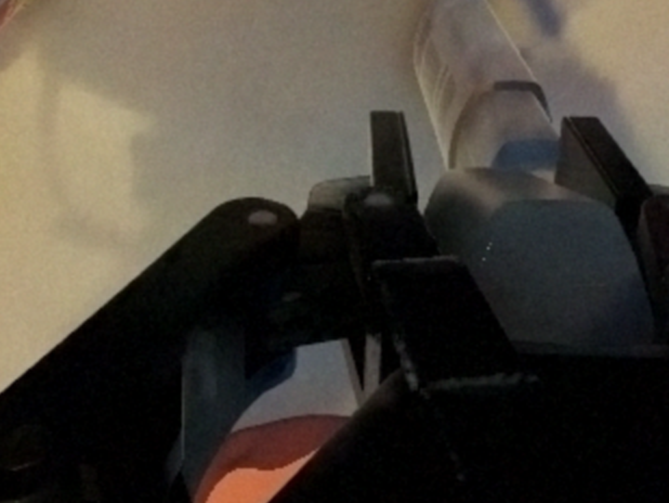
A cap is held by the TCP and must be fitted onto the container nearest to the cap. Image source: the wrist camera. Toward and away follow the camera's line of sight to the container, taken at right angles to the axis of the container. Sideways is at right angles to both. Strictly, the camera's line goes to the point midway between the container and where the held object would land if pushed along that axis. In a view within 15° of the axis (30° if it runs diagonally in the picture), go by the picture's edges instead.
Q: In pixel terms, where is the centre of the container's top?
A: (524, 209)
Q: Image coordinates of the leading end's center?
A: (483, 285)
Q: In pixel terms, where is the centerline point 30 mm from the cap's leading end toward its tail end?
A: (527, 335)
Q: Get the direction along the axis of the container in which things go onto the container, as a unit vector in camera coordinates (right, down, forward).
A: [-0.02, -0.42, 0.91]
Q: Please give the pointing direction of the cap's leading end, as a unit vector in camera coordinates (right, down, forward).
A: [-0.02, 0.04, 1.00]
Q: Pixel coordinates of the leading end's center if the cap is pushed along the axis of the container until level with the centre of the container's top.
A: (448, 166)
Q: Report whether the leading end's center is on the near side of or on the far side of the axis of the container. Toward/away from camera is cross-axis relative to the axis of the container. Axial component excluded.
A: near side
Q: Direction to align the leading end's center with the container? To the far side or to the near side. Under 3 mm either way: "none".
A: far side
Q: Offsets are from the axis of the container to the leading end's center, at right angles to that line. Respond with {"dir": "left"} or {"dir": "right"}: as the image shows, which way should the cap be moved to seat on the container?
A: {"dir": "right"}
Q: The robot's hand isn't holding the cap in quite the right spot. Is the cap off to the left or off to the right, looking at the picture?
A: It's off to the left.
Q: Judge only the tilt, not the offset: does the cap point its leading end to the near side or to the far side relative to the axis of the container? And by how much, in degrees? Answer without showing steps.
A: far side, 26°
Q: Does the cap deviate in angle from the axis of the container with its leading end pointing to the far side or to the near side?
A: far side
